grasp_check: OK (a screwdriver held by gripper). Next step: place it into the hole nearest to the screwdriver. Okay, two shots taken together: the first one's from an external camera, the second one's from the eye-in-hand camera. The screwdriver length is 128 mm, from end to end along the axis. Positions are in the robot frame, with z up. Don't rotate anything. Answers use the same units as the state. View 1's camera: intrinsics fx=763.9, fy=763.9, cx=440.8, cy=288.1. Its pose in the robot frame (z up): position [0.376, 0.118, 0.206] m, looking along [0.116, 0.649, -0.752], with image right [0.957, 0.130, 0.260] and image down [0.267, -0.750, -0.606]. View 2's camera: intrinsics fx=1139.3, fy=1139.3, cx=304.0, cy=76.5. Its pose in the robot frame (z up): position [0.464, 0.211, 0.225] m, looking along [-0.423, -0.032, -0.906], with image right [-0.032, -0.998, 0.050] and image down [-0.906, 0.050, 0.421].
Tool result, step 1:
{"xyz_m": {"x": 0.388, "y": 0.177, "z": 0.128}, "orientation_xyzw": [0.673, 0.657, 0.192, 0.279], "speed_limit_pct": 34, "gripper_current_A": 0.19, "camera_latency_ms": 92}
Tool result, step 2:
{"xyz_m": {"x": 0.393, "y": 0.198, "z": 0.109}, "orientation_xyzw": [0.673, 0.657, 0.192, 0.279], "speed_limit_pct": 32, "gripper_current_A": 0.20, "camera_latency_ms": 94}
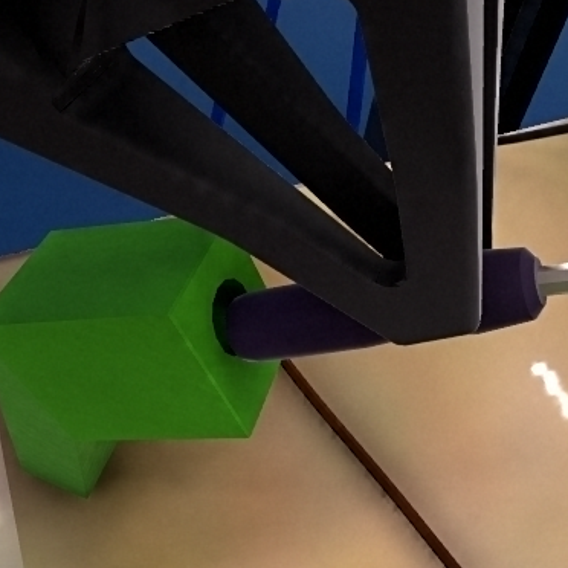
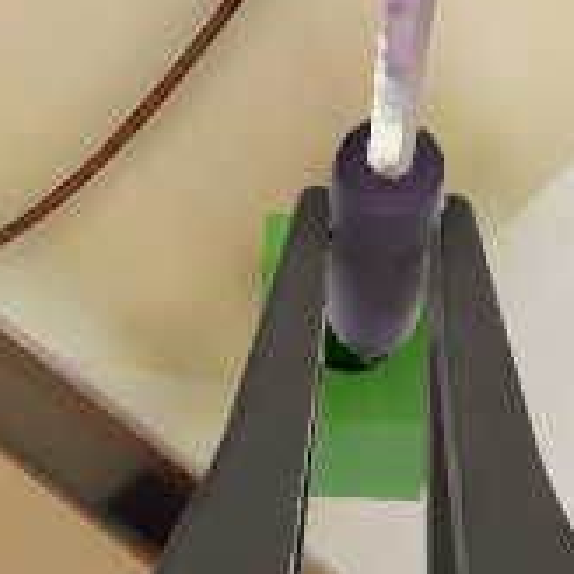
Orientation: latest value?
[0.673, 0.657, 0.192, 0.279]

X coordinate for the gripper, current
0.393

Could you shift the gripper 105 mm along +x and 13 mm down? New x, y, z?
{"x": 0.498, "y": 0.198, "z": 0.096}
